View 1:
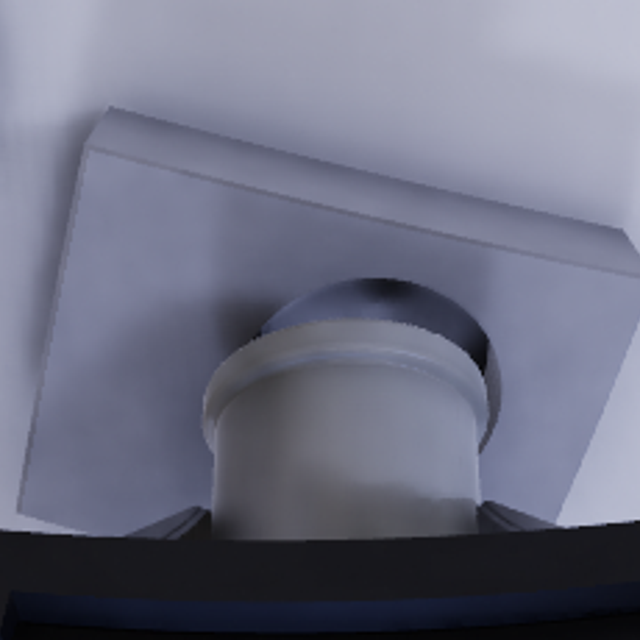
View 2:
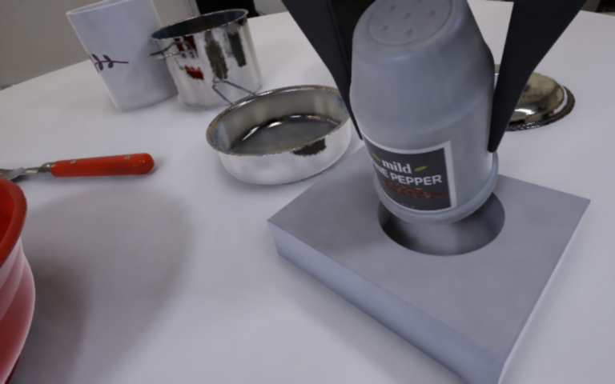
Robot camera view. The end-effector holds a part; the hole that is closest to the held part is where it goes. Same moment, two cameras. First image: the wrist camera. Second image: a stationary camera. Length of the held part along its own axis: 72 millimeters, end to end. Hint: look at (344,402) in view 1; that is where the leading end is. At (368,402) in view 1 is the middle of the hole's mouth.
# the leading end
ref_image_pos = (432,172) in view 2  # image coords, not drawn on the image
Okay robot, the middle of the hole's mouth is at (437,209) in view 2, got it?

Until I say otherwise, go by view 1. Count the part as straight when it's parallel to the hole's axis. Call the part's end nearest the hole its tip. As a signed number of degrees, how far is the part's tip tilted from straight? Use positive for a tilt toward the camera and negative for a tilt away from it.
+25°
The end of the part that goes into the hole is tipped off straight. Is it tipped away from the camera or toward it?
toward
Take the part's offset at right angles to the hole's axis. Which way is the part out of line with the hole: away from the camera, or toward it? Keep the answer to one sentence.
It is out of line toward the camera.
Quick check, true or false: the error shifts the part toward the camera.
True
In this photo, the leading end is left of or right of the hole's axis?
left
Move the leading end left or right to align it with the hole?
right
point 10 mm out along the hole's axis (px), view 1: (370,433)
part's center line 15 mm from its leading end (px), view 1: (347,482)
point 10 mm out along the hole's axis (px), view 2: (439,190)
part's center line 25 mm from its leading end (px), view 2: (427,135)
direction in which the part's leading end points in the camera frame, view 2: [0.37, 0.45, 0.82]
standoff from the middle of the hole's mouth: 12.4 mm
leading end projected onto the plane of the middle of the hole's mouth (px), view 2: (431,196)
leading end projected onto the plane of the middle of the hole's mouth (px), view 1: (343,365)
